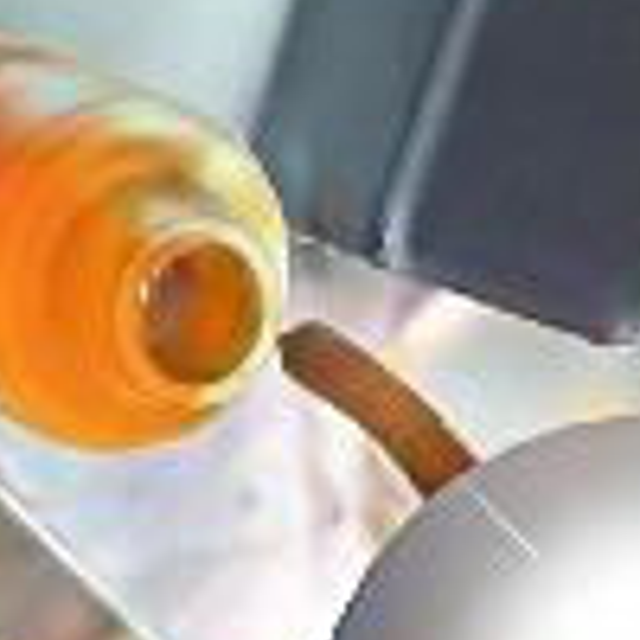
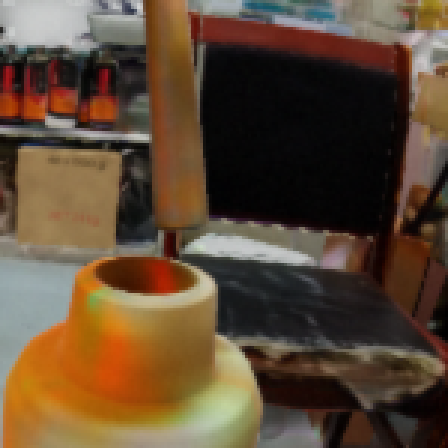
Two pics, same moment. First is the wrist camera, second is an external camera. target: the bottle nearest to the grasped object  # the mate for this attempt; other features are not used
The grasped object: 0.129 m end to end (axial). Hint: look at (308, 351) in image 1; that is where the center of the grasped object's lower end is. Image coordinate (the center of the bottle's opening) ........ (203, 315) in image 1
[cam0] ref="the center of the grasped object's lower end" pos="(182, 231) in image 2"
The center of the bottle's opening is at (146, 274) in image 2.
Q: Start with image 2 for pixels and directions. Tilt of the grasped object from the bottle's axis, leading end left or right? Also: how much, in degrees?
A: 12 degrees right

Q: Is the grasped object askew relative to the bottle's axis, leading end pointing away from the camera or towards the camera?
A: Towards

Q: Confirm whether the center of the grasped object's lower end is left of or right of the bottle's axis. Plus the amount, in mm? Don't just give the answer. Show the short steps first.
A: Leading end at (182, 231), bottle at (146, 274)
Gap along the axis ≈ 9.2 mm
Pushed straight in, it lands at (174, 297)
Its miss has a component of 30.8 px right
Scale that way ≈ 7.22 px/mm
Offset = 30.8 / 7.22 = 4.3 mm
Final answer: 4.3 mm right

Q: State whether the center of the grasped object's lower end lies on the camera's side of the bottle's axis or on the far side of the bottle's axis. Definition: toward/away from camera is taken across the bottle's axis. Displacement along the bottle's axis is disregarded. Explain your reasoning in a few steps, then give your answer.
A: Image 2: leading end at (182, 231), bottle at (146, 274)
Image 1: leading end at (308, 351), bottle at (203, 315)
Let g be the gap along the axis, d the offset away from image 2's camera, and s the offset to the right in image 2
s ≈ 4.3 mm
In image 2 it looks 5.8 mm out along the axis: 0.93 g + 0.37 d - 0.01 s = 5.8
In image 1 it looks 11.6 mm out along the axis: 0.46 g - 0.82 d + 0.33 s = 11.6
Solving: g = 9.2 mm, d = -7.3 mm
Final answer: Camera's side
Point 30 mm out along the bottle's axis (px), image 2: (164, 62)
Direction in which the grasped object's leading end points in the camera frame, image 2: [0.12, 0.97, 0.19]
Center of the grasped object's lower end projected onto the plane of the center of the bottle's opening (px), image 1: (269, 333)
